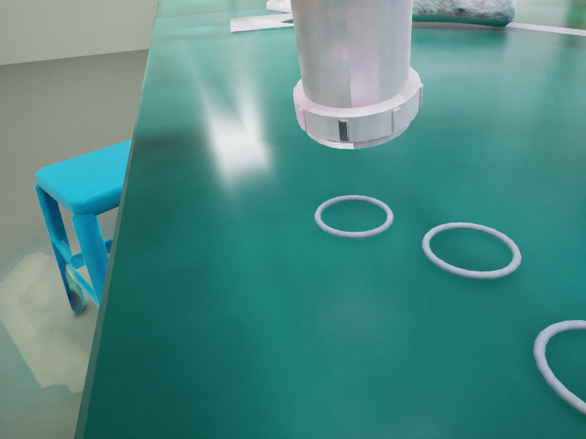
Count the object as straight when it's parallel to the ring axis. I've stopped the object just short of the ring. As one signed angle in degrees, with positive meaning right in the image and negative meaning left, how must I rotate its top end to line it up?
3°
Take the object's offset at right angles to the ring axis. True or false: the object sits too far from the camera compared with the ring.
False
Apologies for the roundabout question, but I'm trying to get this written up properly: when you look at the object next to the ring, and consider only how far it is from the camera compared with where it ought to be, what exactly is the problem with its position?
It's too close to the camera
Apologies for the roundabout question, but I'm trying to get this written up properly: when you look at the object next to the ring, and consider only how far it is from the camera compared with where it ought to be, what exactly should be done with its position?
Move it farther from the camera
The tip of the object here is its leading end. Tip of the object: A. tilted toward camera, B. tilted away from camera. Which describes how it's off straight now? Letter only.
B
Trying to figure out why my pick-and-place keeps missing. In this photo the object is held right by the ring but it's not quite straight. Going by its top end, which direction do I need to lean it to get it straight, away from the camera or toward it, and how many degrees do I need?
Away from the camera, 12°
